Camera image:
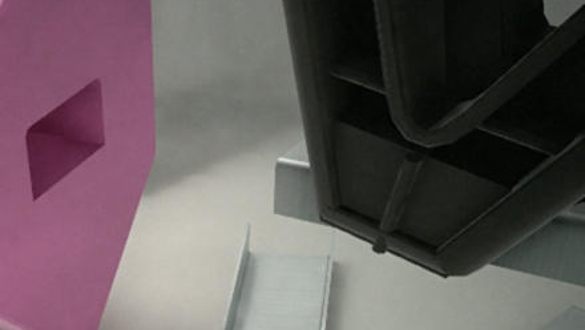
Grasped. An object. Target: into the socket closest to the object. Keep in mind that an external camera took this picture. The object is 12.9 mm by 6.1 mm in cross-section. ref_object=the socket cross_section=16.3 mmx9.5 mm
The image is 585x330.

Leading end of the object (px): [307, 161]
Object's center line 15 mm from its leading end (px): [456, 189]
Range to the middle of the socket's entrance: 11.9 cm

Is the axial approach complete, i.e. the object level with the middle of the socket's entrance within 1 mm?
No
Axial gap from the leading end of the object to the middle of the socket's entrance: 28.7 mm
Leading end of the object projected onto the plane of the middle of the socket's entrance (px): [80, 126]

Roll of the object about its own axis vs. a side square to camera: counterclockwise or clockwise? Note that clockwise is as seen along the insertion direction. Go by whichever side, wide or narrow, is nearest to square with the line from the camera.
Counterclockwise

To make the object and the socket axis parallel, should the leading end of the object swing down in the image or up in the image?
Down

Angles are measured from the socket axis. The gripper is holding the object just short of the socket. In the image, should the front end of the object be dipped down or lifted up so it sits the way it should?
down

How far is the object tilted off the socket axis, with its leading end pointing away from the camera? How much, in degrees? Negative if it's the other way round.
5

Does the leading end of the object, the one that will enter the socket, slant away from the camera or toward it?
away

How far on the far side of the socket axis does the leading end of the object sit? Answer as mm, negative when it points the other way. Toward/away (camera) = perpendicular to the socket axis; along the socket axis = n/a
2.6

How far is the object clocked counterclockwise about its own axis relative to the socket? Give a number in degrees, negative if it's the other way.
-1
